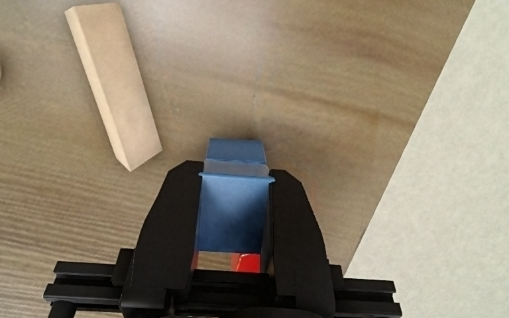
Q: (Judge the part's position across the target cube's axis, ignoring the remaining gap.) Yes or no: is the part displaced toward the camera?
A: Yes
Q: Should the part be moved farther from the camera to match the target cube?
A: Yes
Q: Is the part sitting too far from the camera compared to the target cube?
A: No
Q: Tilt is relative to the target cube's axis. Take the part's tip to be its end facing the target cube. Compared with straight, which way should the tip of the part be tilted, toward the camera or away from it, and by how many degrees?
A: Toward the camera, 15°
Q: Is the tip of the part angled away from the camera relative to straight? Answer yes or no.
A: yes
